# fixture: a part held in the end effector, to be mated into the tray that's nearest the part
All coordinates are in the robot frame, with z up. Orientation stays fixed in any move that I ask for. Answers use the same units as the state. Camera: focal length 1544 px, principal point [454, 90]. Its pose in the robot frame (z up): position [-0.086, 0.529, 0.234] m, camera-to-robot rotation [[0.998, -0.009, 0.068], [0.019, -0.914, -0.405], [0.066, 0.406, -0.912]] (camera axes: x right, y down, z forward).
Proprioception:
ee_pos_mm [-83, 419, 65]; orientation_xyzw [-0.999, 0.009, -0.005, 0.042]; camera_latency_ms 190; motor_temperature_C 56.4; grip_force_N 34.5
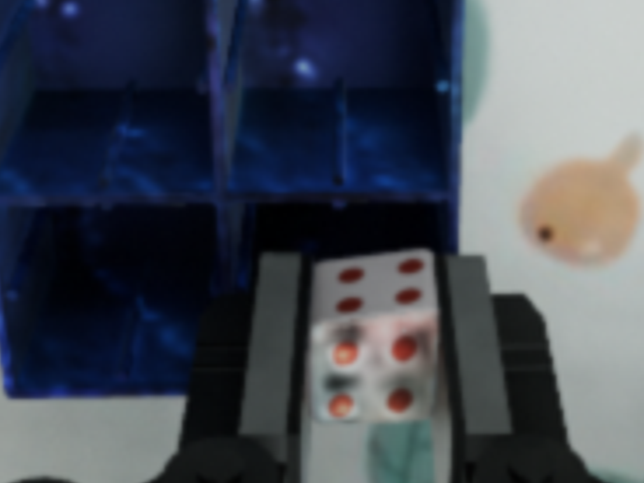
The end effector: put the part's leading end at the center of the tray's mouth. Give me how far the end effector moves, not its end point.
[-4, -1, -3]
